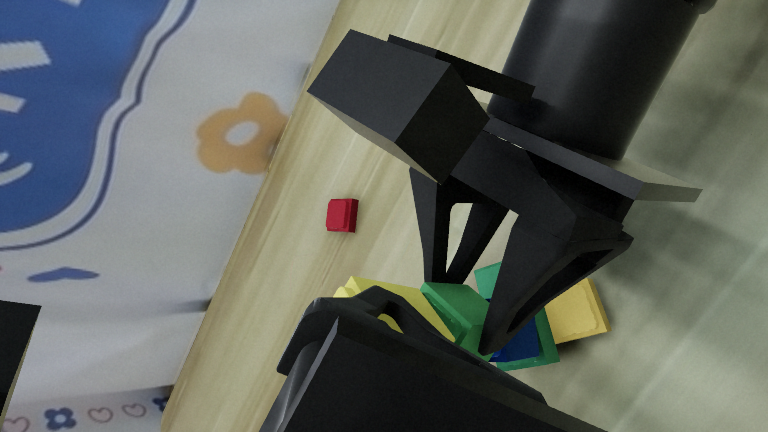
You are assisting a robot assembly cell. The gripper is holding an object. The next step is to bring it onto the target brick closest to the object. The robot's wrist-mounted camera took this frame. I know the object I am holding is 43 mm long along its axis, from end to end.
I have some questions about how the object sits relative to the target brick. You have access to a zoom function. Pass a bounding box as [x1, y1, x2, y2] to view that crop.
[340, 270, 500, 430]
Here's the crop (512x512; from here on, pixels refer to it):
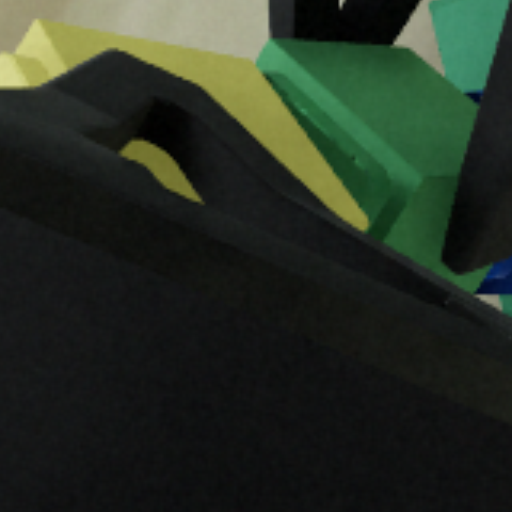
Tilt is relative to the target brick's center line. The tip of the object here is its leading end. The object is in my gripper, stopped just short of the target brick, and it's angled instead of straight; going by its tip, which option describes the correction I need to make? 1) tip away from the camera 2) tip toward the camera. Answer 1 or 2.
1
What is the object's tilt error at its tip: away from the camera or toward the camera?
The tip is off by 7° toward the camera.
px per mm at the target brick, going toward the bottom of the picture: 7.4
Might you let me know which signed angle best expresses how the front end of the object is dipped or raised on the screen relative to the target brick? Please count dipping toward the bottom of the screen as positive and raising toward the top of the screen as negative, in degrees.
+7°
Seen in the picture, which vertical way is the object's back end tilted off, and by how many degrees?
Up, 7°
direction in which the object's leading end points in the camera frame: [0.76, 0.24, 0.60]
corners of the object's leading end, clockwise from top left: (253, 58), (374, 223), (244, 398), (143, 221)
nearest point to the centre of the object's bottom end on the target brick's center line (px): (250, 196)
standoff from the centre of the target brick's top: 3.5 mm
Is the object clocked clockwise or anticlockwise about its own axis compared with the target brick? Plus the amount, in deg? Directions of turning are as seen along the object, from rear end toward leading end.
5° clockwise
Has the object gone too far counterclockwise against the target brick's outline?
No
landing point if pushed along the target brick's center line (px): (265, 220)
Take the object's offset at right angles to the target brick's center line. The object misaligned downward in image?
Yes
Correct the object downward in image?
No
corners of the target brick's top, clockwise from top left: (251, 59), (379, 181), (282, 339), (166, 207)
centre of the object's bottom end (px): (249, 222)
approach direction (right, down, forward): [0.68, 0.15, 0.72]
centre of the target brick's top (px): (266, 195)
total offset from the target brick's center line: 3.4 mm
